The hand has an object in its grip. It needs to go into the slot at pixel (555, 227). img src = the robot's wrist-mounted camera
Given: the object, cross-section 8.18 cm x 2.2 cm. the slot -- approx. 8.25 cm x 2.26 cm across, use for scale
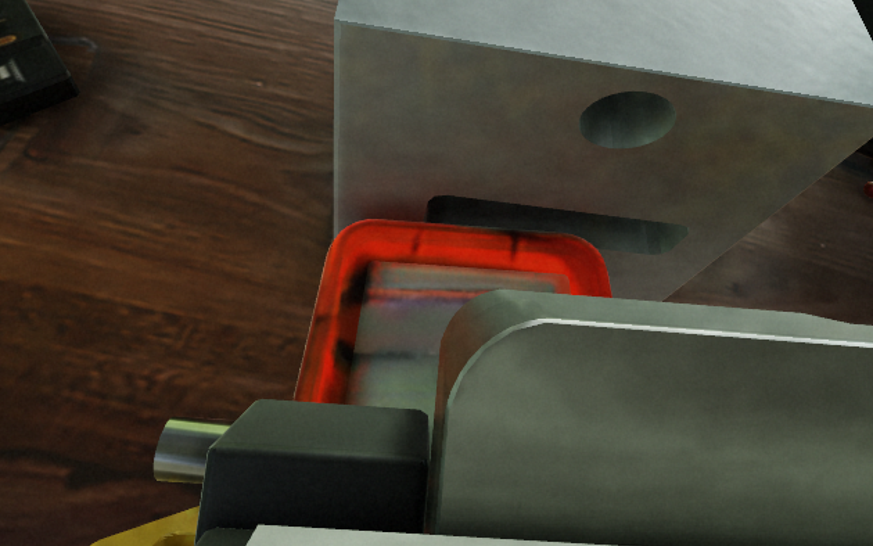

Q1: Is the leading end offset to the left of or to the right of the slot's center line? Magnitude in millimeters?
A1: Left, 27.4 mm
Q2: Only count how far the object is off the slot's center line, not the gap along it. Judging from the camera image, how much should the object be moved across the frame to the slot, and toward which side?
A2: 27.4 mm toward the right
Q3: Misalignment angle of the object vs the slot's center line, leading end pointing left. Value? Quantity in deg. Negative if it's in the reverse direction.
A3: 1.7
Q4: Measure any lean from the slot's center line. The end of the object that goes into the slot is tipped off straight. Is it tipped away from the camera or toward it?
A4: away
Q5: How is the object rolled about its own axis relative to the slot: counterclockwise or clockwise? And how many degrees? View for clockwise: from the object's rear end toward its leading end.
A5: Counterclockwise, 5.6°
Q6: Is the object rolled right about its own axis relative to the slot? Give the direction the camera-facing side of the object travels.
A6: No
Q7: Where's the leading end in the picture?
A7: (467, 240)
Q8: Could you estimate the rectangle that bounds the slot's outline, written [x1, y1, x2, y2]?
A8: [420, 192, 696, 256]
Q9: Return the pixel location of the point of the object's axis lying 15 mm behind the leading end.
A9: (466, 282)
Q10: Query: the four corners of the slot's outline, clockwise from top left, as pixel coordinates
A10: (430, 192), (696, 226), (663, 256), (420, 227)
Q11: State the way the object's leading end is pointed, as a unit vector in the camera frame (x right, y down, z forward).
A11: [0.02, -0.68, 0.73]
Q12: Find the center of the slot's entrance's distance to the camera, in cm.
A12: 19.1 cm
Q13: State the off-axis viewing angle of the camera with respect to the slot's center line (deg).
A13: 63.1°
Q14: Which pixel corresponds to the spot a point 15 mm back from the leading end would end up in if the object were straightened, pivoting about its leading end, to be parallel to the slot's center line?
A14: (466, 287)
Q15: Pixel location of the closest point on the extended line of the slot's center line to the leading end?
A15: (556, 241)
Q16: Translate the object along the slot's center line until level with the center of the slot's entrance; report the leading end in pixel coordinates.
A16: (468, 226)
